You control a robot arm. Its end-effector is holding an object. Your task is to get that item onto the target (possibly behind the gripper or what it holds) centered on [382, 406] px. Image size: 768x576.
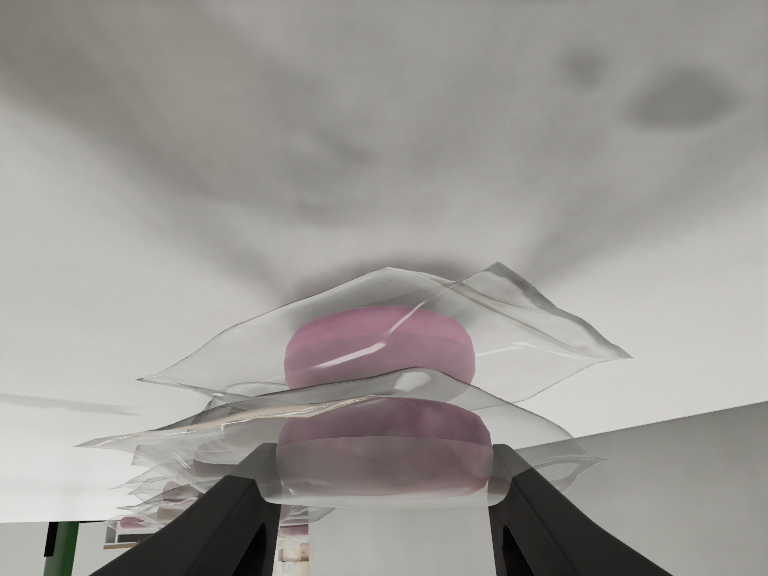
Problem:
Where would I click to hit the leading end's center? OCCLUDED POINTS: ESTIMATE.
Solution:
(385, 406)
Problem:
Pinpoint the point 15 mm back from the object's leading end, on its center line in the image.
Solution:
(385, 484)
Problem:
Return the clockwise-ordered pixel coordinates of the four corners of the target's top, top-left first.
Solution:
(217, 410), (403, 361), (535, 403), (370, 434)
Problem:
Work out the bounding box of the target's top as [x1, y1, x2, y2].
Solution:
[217, 361, 535, 434]
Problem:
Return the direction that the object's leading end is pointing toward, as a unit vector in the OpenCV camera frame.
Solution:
[0.00, -0.92, 0.40]
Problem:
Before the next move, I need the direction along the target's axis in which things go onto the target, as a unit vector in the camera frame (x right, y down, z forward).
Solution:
[-0.05, -0.92, 0.40]
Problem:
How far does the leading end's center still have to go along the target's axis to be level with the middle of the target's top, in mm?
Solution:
1.3 mm
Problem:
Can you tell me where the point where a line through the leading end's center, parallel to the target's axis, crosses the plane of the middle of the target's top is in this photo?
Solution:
(385, 400)
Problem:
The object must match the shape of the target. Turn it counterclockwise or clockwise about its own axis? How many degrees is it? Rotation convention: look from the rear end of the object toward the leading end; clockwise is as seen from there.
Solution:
counterclockwise, 2°
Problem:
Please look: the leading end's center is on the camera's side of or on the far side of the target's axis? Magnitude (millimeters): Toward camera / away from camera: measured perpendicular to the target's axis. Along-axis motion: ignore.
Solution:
camera's side, 6.6 mm
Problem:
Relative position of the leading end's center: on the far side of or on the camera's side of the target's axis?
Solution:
camera's side
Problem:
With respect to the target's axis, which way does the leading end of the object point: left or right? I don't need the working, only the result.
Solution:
right
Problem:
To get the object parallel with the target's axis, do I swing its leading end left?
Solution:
yes
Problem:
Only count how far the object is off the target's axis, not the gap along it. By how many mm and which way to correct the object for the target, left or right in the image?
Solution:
0.7 mm left
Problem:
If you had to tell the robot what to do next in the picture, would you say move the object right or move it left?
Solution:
I'd say move it left.
